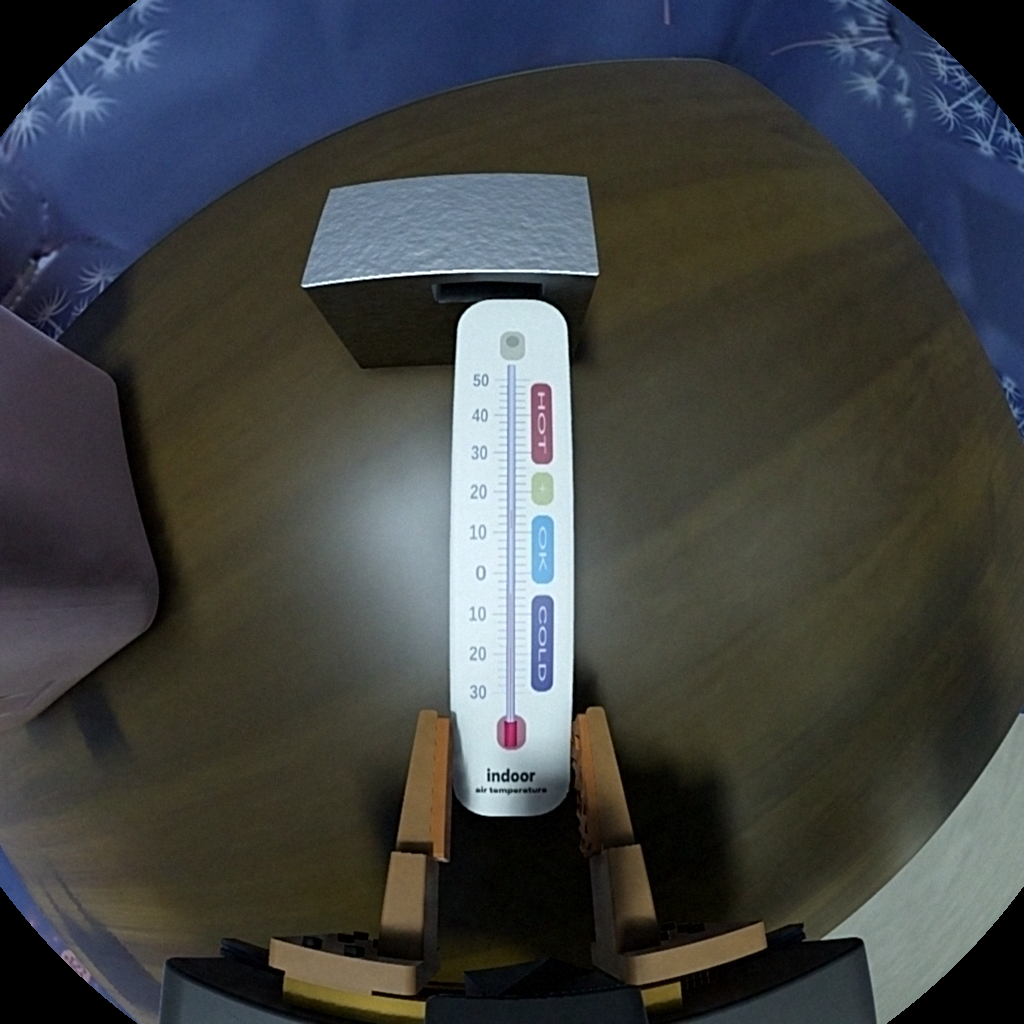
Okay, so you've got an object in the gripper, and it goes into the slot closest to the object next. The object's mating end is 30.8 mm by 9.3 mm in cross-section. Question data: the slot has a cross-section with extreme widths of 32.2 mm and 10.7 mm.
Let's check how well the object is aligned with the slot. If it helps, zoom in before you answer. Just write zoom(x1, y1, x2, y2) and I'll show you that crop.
zoom(240, 210, 800, 770)
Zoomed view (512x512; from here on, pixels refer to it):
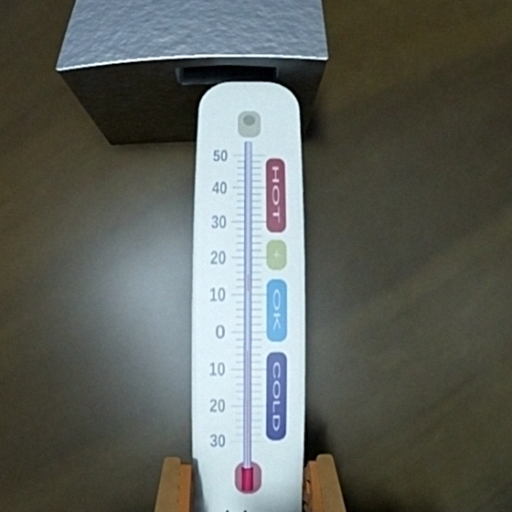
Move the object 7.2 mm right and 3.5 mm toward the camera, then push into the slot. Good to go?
No. That move goes the wrong way. Move the object 7.2 mm left and 3.5 mm toward the camera. Then guide it straight in.
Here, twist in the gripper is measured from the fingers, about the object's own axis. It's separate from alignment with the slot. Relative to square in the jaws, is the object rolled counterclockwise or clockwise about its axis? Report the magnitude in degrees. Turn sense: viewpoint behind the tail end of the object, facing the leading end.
1 deg counterclockwise
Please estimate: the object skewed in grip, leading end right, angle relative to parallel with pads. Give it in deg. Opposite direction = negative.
0
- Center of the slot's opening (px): (226, 74)
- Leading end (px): (249, 87)
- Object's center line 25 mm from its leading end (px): (248, 156)
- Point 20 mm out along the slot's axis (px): (225, 128)
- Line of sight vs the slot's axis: 54 deg
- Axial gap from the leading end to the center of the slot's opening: 2.8 mm
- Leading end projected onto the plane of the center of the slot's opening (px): (249, 81)
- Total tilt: 0 deg
